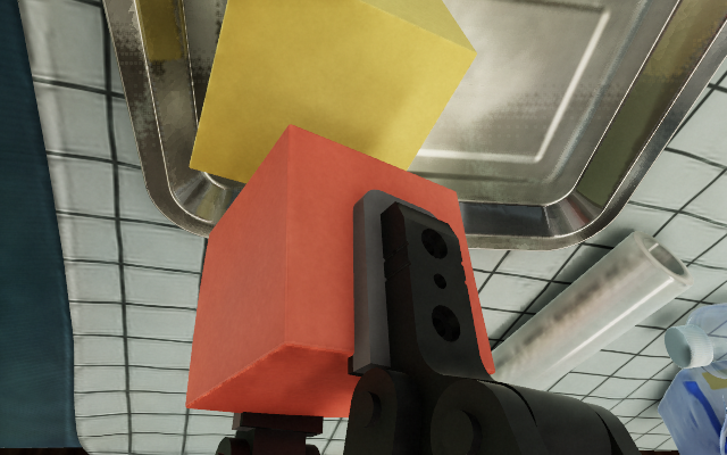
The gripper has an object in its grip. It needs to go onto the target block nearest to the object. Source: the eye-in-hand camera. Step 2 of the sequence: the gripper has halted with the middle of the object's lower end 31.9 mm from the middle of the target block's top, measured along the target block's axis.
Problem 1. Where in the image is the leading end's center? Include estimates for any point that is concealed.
(328, 212)
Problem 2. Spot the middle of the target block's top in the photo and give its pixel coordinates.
(324, 114)
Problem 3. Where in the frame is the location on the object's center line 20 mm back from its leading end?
(330, 278)
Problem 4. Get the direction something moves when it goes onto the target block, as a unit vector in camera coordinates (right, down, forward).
[-0.09, -0.68, 0.73]
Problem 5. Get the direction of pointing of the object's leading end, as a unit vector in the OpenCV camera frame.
[-0.07, -0.84, 0.54]
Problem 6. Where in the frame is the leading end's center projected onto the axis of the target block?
(327, 177)
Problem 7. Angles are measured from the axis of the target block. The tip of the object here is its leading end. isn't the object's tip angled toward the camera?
yes
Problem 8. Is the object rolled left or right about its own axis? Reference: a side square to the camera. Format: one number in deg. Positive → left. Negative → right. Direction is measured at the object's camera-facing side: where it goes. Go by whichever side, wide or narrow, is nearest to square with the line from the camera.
-32
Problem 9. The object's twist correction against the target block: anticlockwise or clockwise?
The twist correction is anticlockwise.
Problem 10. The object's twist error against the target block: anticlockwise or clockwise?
The twist error is clockwise.
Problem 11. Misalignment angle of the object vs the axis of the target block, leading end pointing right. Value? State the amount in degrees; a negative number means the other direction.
1
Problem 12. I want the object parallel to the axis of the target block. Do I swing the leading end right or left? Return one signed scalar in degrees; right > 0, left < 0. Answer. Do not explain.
-1
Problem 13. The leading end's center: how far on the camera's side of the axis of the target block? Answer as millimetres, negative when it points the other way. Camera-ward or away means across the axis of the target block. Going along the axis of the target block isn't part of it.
-12
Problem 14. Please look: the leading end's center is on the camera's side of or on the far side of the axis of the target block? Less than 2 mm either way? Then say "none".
far side
